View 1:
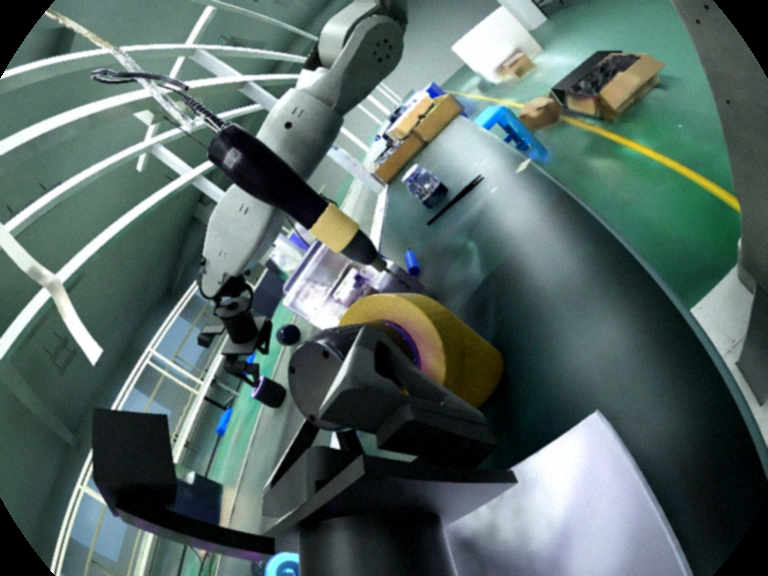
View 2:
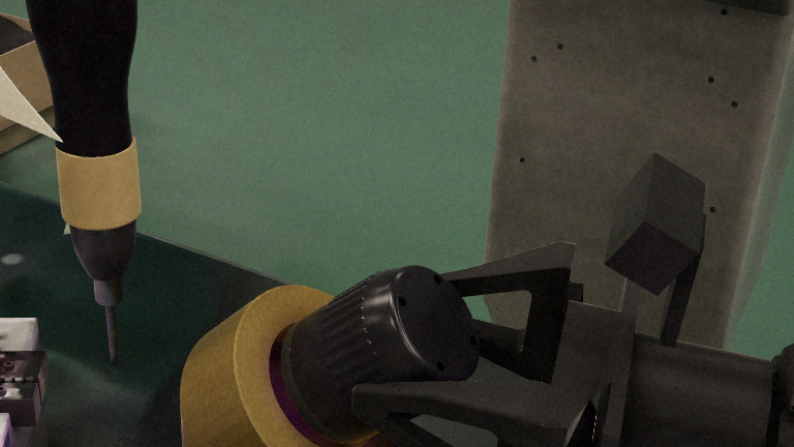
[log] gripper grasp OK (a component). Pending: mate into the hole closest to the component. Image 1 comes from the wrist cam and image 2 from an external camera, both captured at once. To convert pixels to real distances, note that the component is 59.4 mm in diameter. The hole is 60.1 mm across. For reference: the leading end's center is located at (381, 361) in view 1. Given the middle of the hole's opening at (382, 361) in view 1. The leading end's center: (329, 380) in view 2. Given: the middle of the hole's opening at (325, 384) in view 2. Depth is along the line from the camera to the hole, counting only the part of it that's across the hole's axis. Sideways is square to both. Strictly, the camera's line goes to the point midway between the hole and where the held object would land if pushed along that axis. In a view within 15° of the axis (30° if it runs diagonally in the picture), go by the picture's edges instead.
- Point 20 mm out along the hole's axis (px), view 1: (365, 367)
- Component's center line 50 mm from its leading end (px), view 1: (335, 381)
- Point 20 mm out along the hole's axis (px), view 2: (355, 366)
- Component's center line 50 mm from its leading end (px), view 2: (413, 335)
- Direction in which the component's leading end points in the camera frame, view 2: [-0.71, 0.44, 0.56]
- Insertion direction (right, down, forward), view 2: [-0.66, 0.47, 0.59]
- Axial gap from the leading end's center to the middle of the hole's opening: 2.2 mm
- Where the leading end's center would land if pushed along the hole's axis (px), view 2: (326, 382)
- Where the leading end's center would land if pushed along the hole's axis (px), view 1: (383, 360)
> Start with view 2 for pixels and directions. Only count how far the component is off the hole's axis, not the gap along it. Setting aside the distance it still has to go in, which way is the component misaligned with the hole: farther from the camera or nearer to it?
Farther
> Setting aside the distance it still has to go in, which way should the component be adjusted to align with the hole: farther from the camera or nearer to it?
Nearer
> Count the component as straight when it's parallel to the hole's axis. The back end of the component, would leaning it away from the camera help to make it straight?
No
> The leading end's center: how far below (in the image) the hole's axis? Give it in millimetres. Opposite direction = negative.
-0.6
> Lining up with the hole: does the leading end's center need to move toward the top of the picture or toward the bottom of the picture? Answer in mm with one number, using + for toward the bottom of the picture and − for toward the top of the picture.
0.6
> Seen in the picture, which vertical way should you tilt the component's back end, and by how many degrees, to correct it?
Up, 3°
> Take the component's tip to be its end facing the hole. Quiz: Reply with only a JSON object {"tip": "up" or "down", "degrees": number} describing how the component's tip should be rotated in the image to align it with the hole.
{"tip": "down", "degrees": 3}
